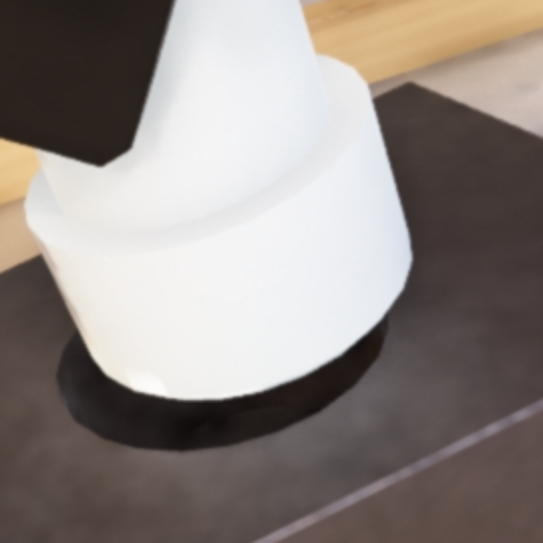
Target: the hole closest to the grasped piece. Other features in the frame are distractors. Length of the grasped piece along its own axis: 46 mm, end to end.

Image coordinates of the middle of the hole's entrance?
[215, 340]

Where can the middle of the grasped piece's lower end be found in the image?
[246, 299]

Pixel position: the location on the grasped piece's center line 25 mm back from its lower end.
[175, 107]

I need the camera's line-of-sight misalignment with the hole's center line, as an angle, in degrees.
57°

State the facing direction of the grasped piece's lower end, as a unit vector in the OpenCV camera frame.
[0.40, 0.72, 0.57]

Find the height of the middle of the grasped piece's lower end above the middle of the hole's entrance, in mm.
4.8 mm

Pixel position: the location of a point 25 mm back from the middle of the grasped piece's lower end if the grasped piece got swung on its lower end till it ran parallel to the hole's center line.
[193, 97]

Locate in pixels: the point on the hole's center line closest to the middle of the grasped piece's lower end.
[205, 307]

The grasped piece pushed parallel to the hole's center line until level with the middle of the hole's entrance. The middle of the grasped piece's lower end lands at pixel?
[255, 334]

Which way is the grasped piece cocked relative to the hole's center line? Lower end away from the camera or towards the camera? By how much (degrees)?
Away, 2°

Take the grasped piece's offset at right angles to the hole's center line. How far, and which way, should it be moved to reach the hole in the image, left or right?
4.6 mm left

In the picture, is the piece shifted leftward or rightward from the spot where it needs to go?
It's shifted rightward.

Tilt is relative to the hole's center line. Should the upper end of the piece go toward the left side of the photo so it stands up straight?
No

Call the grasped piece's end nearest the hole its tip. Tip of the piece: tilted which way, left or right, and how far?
5° to the right
